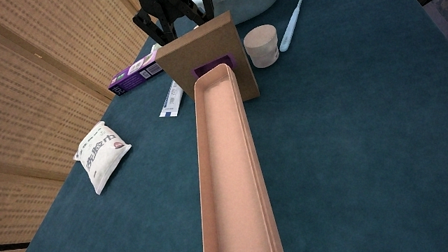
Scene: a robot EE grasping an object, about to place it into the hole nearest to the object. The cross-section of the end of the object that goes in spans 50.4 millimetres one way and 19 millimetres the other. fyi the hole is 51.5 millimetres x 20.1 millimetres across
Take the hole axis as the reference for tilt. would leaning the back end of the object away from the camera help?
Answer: yes

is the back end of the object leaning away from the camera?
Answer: no

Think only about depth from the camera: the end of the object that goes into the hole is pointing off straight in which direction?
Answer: Away from the camera

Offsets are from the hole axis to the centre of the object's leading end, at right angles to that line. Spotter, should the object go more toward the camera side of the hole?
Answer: No

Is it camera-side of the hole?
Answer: Yes.

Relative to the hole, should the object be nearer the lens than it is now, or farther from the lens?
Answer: Farther

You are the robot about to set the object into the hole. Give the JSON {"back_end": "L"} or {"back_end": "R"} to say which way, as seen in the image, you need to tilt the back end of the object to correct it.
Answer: {"back_end": "L"}

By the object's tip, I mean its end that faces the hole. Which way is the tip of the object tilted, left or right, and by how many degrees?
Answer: Left, 5.3 degrees

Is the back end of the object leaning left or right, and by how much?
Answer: Right, 5.3°

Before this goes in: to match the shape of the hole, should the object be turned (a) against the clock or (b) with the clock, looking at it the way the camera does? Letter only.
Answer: b
